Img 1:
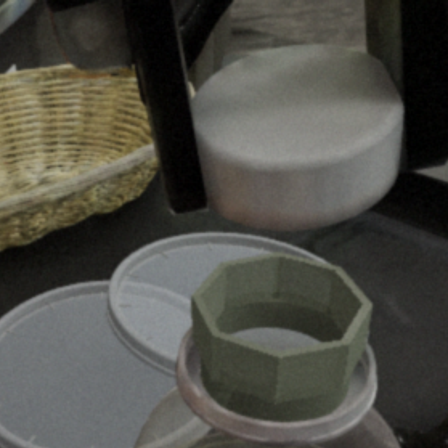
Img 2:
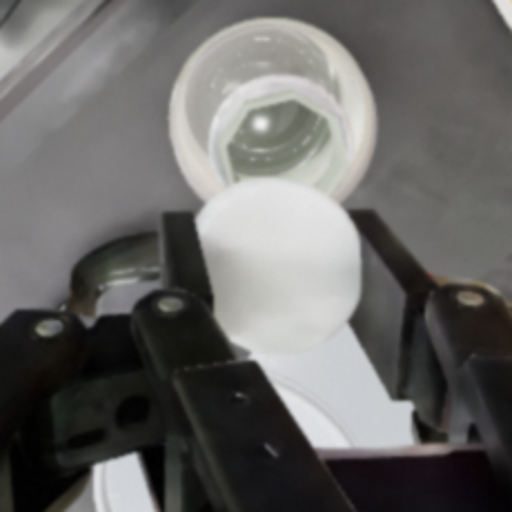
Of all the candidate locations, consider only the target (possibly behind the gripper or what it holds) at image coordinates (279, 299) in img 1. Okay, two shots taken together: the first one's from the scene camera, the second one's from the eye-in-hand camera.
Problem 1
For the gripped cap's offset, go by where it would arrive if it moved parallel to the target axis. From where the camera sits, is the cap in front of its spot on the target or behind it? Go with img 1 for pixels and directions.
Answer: behind

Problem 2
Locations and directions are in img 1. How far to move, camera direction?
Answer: 20 mm toward the camera.

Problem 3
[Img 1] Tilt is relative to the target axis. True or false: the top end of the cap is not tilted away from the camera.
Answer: True

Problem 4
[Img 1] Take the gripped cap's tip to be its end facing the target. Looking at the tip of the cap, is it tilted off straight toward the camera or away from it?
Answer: Away

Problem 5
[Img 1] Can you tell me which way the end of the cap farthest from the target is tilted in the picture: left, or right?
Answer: Left

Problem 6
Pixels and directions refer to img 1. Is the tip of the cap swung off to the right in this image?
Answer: Yes.

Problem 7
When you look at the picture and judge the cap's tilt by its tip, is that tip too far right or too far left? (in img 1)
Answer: The tip is too far right.
